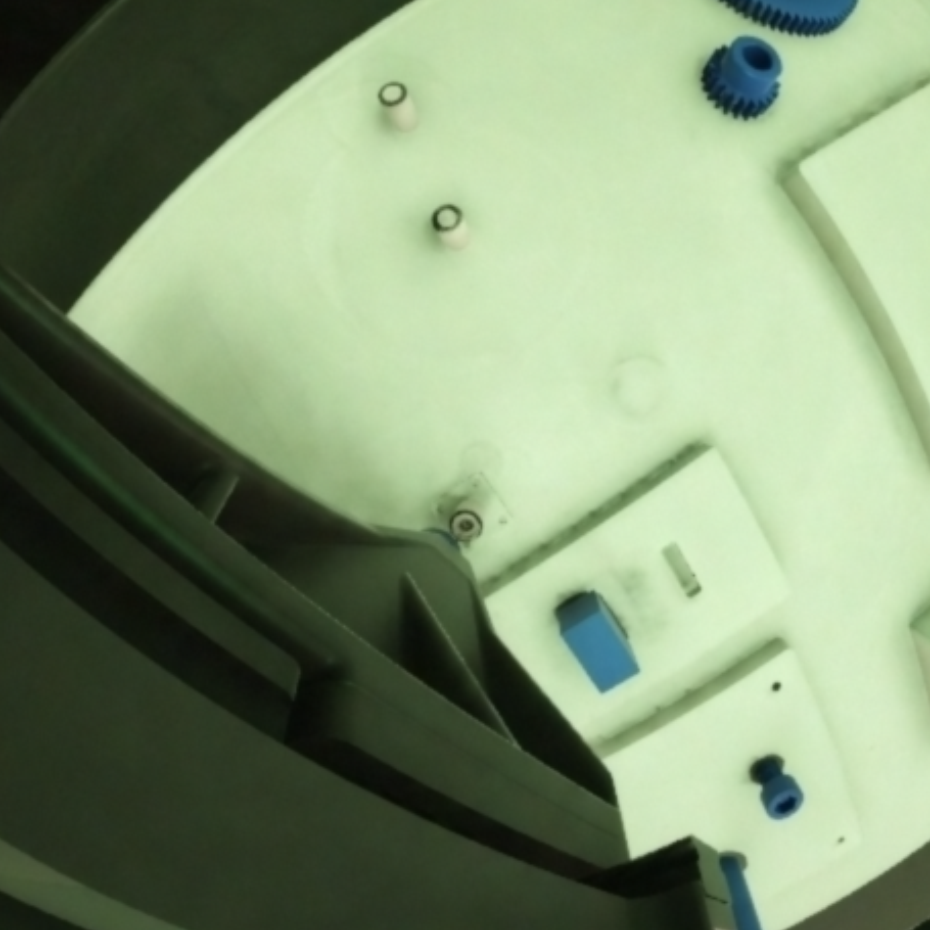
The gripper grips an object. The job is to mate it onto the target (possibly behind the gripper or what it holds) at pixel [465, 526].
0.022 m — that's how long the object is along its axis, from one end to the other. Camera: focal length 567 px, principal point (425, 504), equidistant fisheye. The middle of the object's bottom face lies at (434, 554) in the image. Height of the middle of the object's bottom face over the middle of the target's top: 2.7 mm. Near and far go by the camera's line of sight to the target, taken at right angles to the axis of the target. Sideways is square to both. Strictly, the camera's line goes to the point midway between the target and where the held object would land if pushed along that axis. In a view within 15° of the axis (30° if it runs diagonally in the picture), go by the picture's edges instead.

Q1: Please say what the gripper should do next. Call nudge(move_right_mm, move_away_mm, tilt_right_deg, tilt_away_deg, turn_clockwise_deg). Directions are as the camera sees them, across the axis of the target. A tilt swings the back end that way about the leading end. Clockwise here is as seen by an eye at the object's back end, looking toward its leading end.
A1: nudge(3.8, -9.4, 2, -6, 0)
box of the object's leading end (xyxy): [406, 527, 462, 580]
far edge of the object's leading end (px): (422, 577)
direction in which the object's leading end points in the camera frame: [0.24, -0.28, 0.93]
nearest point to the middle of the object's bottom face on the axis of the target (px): (464, 529)
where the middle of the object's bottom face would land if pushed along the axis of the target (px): (435, 551)
